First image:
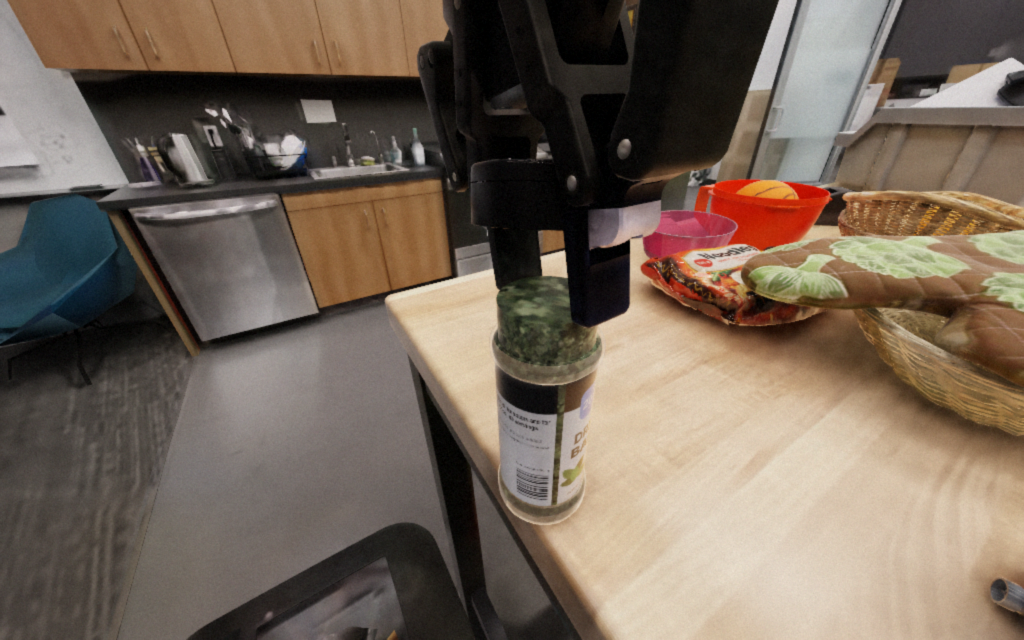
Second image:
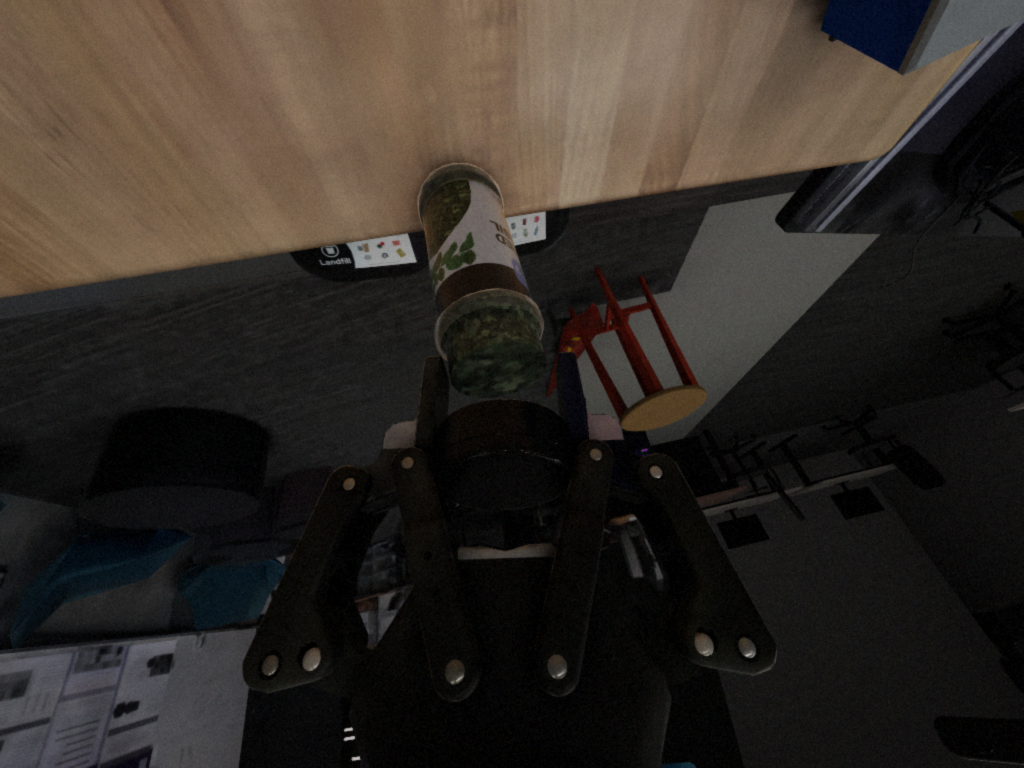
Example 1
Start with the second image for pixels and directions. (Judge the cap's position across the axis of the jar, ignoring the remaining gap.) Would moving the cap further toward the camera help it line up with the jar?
Yes
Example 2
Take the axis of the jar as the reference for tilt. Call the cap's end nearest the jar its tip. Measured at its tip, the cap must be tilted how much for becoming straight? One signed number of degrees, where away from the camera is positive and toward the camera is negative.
-10°
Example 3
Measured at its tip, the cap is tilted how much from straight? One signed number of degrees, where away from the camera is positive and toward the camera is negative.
+10°
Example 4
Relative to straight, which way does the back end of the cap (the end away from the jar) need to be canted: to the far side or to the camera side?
Far side
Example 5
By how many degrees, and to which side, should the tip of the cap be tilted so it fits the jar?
9° to the left
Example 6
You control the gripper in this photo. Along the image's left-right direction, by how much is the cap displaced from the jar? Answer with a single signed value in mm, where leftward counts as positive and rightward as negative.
+4 mm
